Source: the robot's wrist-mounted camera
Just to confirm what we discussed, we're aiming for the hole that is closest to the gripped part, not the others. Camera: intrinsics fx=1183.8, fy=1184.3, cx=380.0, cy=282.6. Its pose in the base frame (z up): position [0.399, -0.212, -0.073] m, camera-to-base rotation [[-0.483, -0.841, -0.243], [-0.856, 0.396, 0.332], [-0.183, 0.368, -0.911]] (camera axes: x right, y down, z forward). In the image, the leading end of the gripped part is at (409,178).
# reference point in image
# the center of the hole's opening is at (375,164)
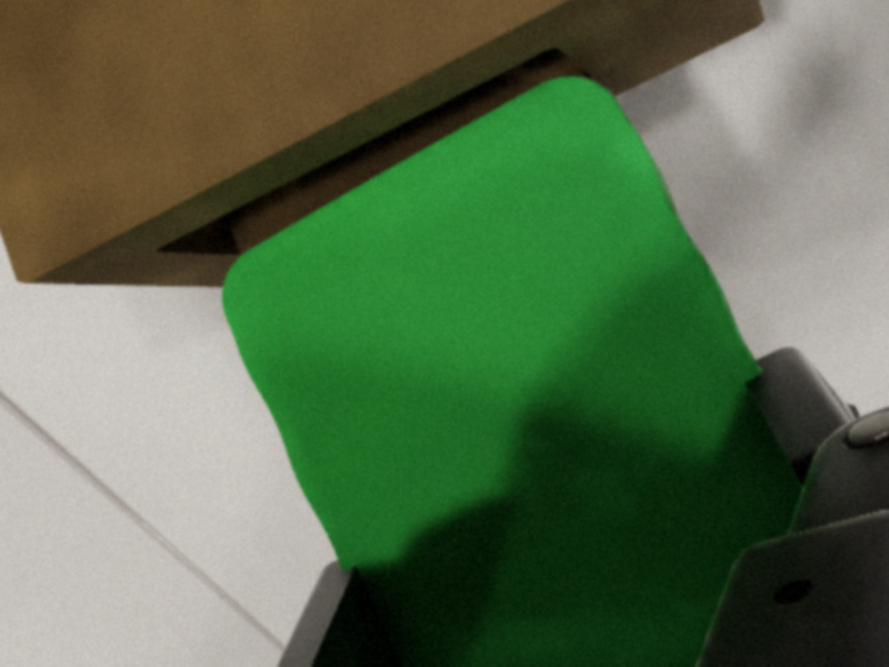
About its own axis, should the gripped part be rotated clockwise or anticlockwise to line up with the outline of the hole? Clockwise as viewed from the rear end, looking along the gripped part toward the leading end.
anticlockwise
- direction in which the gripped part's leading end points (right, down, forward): [-0.43, -0.88, 0.18]
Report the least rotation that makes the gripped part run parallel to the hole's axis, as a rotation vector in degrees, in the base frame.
[-2, 0, -4]
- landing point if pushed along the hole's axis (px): (402,159)
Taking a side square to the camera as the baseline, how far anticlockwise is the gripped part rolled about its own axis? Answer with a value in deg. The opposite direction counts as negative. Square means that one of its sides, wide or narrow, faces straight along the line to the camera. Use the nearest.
10.4
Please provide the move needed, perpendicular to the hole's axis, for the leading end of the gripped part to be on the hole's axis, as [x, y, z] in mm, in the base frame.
[1.5, 2.5, 3.4]
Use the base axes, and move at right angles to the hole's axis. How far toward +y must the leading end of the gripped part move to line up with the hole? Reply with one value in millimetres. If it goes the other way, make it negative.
2.5
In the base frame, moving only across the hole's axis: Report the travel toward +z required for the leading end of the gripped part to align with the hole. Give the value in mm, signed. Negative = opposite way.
3.4
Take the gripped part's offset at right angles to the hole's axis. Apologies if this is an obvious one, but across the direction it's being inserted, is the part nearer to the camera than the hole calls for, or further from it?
further
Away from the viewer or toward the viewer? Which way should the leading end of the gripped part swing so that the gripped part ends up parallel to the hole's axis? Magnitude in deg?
1.1° toward
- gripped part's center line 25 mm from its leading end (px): (496,351)
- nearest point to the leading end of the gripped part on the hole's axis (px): (382,183)
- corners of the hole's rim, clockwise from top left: (153,250), (556,45), (595,79), (236,256)
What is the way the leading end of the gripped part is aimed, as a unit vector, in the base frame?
[0.91, 0.08, -0.41]
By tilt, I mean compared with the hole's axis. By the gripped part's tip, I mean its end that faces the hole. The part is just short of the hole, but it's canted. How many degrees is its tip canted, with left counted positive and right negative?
+4.5°
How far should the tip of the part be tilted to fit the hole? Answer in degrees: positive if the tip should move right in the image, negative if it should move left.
+4.5°
